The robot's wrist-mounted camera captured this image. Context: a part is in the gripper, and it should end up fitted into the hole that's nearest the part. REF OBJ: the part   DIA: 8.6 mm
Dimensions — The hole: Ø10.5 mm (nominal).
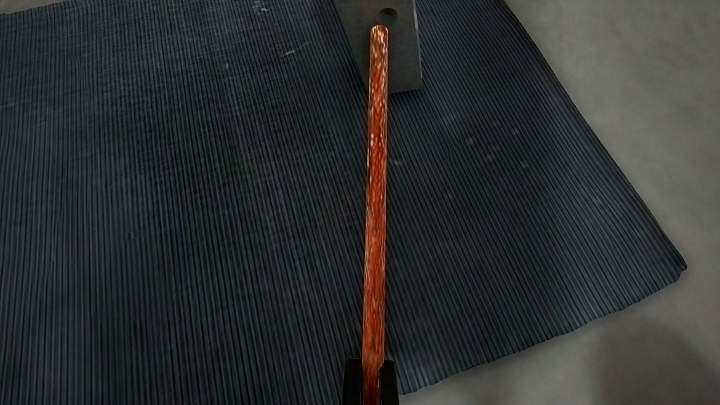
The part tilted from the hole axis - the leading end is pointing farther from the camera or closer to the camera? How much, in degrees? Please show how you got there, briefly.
If it were straight, the part would be seen about 41° from end-on
It's seen about 49° from end-on
Its back end leans 49 - 41 = 8° farther from the camera, so its leading end points closer to the camera
Answer: Closer, 8°
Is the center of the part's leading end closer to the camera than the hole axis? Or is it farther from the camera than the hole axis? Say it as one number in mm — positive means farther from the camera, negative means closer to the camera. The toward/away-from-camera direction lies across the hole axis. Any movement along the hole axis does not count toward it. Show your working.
Leading end at (379, 31), hole at (387, 17)
Gap along the axis ≈ 7.0 mm
Pushed straight in, it lands at (379, 20)
Its miss has a component of 2.9 px farther from the camera
Scale that way ≈ 1.79 px/mm
Offset = 2.9 / 1.79 = 1.6 mm
Answer: 1.6
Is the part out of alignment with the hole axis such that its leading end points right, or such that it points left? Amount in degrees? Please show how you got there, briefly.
Leading end at (379, 31)
50 mm back along its center line: (377, 124)
If it were straight, that would be at (380, 115)
The difference has a component of 2.9 px left
At about 2.21 px/mm, that's 2.9 / 2.21 = 1.3 mm
Its back end leans asin(1.3 / 50) = 1° that way, so its leading end points right
Answer: Right, 1°
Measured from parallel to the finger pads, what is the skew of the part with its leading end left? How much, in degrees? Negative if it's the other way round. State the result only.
0
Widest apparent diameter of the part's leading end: 17 px
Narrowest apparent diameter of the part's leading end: 13 px
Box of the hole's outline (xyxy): [376, 7, 397, 26]
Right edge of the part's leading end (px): (387, 30)
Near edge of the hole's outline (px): (387, 7)
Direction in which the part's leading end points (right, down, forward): [0.03, -0.98, 0.21]
